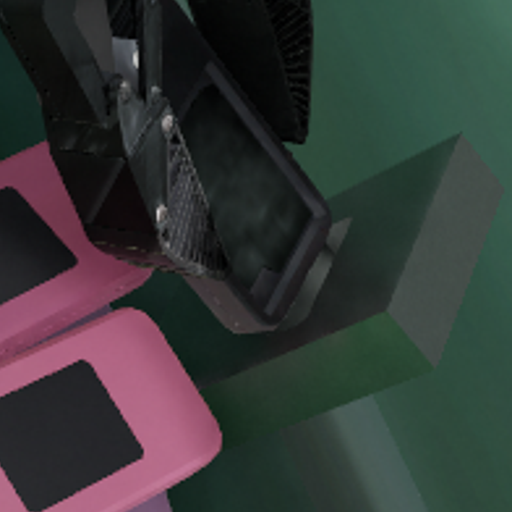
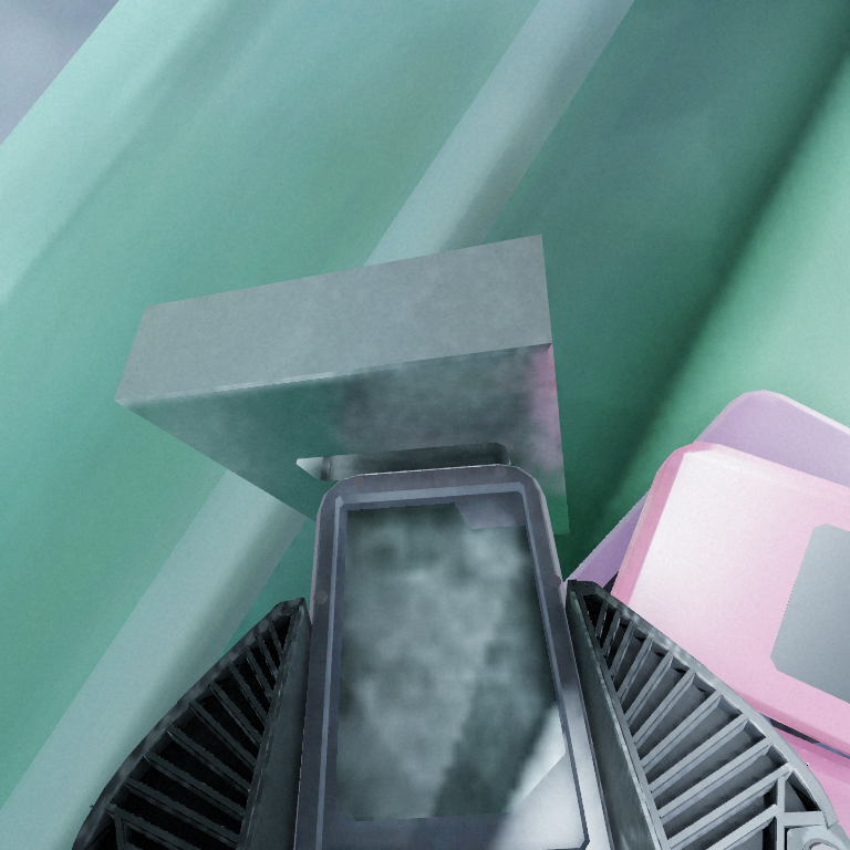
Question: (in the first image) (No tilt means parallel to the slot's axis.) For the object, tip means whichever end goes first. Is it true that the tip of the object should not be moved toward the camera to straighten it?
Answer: No
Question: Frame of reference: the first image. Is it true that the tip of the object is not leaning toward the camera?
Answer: Yes
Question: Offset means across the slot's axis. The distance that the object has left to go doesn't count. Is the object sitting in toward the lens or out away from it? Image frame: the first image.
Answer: in
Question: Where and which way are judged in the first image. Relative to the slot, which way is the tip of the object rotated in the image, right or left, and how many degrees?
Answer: Left, 2 degrees
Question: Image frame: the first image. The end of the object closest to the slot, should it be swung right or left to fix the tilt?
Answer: It should be swung right.
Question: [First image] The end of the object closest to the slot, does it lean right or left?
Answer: It leans left.
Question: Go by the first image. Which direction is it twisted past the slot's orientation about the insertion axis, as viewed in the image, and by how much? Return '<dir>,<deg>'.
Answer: clockwise,12
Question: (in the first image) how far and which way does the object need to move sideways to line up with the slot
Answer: 6.0 mm right
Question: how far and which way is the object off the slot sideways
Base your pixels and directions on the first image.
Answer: 6.0 mm left
